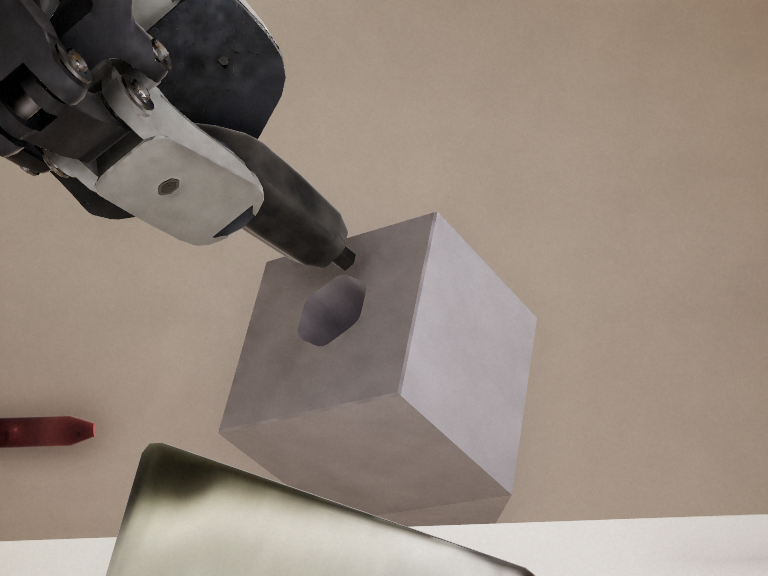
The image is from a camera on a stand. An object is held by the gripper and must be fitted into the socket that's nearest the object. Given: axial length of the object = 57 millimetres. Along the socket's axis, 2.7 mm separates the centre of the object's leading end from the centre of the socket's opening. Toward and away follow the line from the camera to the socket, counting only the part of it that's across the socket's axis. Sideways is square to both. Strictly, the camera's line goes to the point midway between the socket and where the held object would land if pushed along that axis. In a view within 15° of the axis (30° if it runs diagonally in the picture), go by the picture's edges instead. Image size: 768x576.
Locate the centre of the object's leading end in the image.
[347, 261]
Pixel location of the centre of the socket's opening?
[331, 309]
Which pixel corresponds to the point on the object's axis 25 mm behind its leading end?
[277, 206]
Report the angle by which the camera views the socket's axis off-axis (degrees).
53°
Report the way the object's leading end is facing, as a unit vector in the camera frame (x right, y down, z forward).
[0.64, 0.50, 0.58]
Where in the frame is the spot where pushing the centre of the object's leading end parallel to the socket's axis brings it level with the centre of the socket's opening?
[353, 267]
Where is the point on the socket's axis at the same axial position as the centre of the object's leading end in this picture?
[324, 303]
